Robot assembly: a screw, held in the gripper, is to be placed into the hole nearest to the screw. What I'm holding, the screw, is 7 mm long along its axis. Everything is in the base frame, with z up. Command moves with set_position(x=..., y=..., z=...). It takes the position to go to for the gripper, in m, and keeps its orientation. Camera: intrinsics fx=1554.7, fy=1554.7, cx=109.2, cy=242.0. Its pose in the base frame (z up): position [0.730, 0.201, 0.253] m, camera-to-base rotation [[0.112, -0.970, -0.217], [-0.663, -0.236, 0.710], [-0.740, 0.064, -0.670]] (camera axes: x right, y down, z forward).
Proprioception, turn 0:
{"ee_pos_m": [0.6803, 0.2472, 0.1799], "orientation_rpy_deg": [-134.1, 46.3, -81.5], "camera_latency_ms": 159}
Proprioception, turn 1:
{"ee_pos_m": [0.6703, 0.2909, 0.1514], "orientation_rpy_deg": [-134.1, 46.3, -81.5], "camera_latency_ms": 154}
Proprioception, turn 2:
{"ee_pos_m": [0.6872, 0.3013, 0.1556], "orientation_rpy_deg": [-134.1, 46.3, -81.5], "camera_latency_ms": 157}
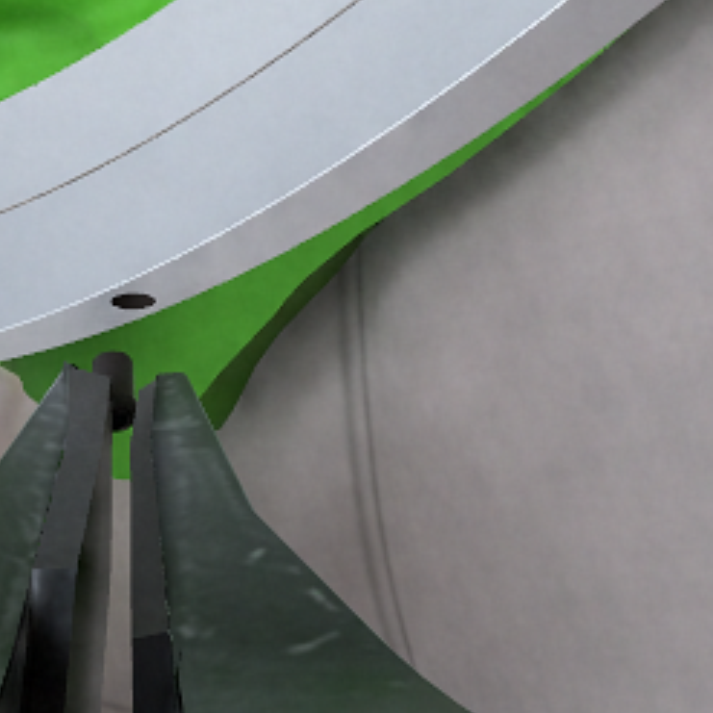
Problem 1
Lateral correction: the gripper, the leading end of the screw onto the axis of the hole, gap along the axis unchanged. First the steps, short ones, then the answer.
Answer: Now at [0.6872, 0.3013, 0.1556]
Move by [0.0034, -0.0043, 0.0016]
x: 0.6872 + 0.0034 = 0.6906
y: 0.3013 - 0.0043 = 0.2970
z: 0.1556 + 0.0016 = 0.1572
Final answer: set_position(x=0.6906, y=0.2970, z=0.1572)
